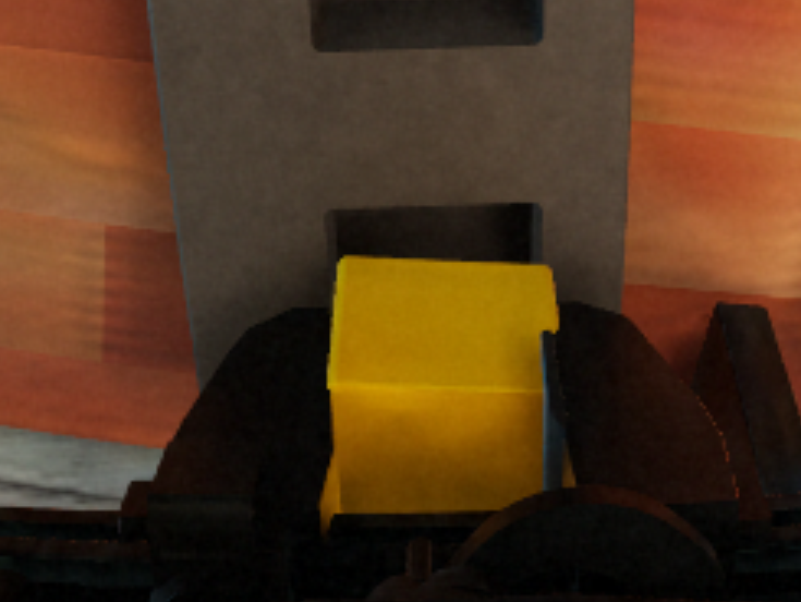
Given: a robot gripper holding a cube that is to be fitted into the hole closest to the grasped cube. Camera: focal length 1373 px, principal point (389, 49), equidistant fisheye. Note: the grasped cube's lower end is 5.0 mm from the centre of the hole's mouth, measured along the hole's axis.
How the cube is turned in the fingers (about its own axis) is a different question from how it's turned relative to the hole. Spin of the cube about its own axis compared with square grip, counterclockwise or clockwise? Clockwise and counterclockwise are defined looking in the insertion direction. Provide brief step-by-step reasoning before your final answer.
Across its leading end, its midline runs from (335, 337) to (541, 346)
Square in the fingers, that would run from (336, 345) to (541, 339)
So it's rolled about 5° clockwise
So: clockwise
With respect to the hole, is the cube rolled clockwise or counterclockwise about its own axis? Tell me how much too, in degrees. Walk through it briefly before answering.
Across its leading end, its midline runs from (335, 337) to (541, 346)
Matched to the hole, that would run from (336, 345) to (541, 339)
So it's rolled about 5° clockwise
So: 5° clockwise
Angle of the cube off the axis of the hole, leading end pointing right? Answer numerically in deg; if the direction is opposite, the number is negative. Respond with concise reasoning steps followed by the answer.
Leading end at (438, 342)
20 mm back along its center line: (440, 437)
If it were straight, that would be at (441, 436)
The difference has a component of 1.4 px left
At about 7.98 px/mm, that's 1.4 / 7.98 = 0.2 mm
Its back end leans asin(0.2 / 20) = 1° that way, so its leading end points right
So: 1
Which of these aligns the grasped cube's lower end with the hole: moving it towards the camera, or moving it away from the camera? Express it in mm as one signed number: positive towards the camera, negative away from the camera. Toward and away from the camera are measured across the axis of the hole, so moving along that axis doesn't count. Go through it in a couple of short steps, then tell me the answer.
Leading end at (438, 342), hole at (435, 296)
Gap along the axis ≈ 5.0 mm
Pushed straight in, it lands at (438, 321)
Its miss has a component of 25.4 px away from the camera
Scale that way ≈ 5.83 px/mm
Offset = 25.4 / 5.83 = 4.4 mm
So: 4.4
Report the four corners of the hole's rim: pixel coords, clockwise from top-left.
(323, 209), (542, 202), (539, 375), (337, 381)
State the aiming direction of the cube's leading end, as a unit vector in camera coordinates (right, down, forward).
[0.02, -0.42, 0.91]
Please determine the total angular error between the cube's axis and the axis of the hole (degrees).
1
